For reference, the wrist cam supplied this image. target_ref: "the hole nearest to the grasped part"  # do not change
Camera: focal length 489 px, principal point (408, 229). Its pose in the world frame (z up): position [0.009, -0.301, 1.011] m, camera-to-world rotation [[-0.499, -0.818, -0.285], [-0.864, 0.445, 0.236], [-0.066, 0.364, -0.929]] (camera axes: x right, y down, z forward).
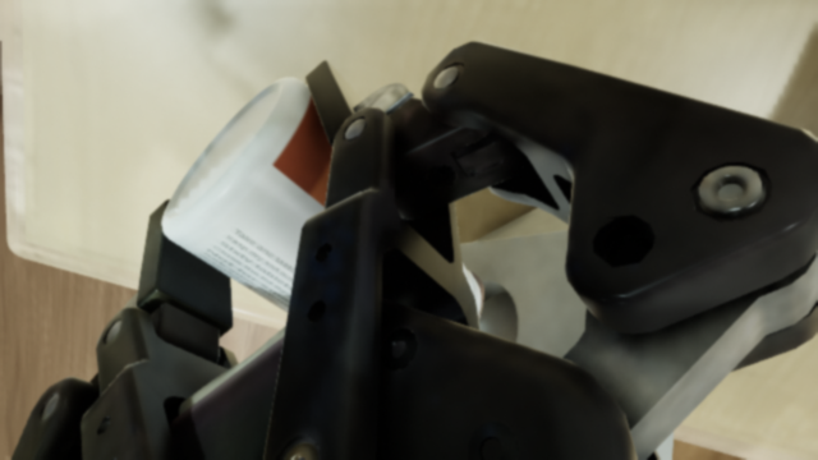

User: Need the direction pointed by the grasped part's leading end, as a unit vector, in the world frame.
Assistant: [-0.93, -0.18, -0.31]
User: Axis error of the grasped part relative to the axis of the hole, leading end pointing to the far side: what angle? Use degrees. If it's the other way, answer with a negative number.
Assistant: +3
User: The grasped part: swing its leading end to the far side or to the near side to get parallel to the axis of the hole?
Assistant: near side
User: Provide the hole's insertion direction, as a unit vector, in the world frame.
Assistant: [-0.83, -0.38, -0.40]
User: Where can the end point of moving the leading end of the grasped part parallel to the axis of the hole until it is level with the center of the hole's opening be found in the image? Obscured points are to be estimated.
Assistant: (480, 331)
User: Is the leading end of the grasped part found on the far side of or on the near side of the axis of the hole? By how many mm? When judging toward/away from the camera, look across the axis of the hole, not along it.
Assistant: near side, 3.0 mm
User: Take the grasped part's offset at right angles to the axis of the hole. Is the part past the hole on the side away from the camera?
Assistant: No
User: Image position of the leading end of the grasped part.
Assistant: (439, 316)
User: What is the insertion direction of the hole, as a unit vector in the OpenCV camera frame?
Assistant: [0.77, 0.37, 0.52]
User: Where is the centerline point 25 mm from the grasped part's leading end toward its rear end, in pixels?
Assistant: (390, 278)
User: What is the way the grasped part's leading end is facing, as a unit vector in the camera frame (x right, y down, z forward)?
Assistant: [0.64, 0.57, 0.51]
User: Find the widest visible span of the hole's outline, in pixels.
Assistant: 114 px
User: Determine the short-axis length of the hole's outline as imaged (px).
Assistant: 78 px
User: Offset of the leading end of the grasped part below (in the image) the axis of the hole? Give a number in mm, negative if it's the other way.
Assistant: -1.5
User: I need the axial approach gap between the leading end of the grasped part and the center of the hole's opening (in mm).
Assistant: 20.4 mm
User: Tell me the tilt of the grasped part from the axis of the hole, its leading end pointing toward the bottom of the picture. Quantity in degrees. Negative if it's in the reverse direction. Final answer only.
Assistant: +13
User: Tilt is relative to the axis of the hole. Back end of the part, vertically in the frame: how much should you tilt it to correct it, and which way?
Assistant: 13°, down
